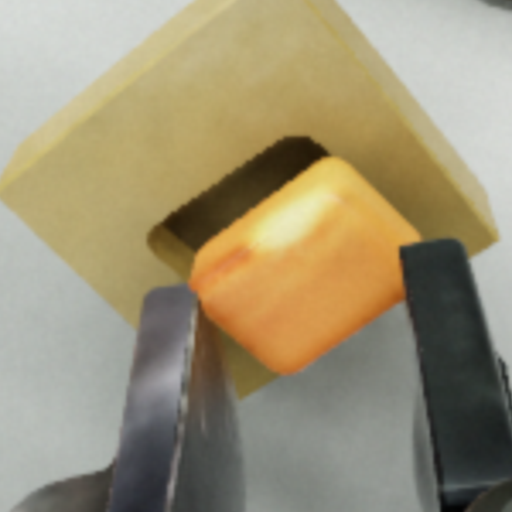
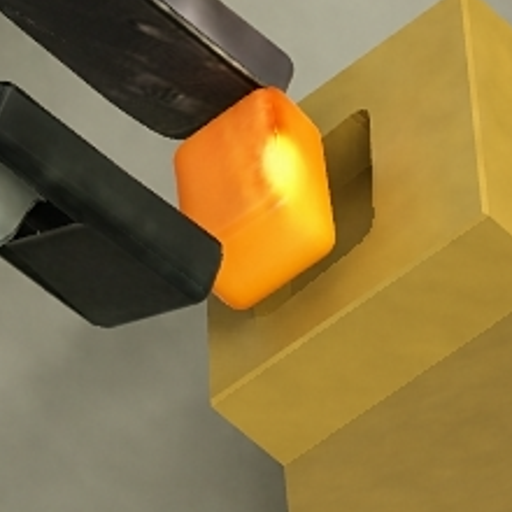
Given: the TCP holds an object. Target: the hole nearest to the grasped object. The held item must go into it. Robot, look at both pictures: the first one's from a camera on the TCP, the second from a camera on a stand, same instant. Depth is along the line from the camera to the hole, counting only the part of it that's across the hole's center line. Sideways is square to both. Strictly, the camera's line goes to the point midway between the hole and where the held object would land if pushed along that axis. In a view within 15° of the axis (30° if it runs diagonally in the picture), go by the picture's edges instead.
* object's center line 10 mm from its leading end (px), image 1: (310, 278)
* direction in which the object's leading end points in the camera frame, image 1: [0.01, -0.43, 0.90]
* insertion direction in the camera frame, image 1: [0.06, -0.57, 0.82]
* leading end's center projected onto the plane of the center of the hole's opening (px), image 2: (301, 239)
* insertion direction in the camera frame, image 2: [0.66, 0.55, 0.51]
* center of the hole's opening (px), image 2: (312, 212)
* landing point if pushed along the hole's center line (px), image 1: (306, 230)
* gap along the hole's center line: 3.1 mm
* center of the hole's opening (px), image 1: (273, 235)
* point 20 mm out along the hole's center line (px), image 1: (266, 334)
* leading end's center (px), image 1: (306, 243)
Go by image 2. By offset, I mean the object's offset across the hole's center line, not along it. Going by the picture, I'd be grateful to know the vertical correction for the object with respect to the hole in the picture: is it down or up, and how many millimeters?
Up, 3.3 mm
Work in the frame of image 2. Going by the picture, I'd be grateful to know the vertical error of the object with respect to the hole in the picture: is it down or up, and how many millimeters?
Down, 3.3 mm
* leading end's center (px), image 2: (284, 225)
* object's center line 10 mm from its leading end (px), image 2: (236, 181)
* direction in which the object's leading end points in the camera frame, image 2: [0.58, 0.50, 0.64]
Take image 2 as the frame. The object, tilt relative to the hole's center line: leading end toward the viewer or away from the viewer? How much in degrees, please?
9° away
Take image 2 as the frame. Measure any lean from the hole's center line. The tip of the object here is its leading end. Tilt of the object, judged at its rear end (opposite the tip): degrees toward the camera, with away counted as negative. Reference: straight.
9°
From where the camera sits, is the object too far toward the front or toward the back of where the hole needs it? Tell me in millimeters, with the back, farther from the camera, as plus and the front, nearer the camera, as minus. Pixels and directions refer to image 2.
-2.4 mm
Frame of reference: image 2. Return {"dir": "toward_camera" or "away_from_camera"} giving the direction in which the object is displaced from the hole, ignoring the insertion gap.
{"dir": "toward_camera"}
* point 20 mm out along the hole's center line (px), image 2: (201, 117)
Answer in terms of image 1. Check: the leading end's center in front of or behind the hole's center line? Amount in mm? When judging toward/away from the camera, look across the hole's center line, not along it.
1.0 mm in front
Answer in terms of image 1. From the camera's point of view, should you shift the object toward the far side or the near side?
The far side
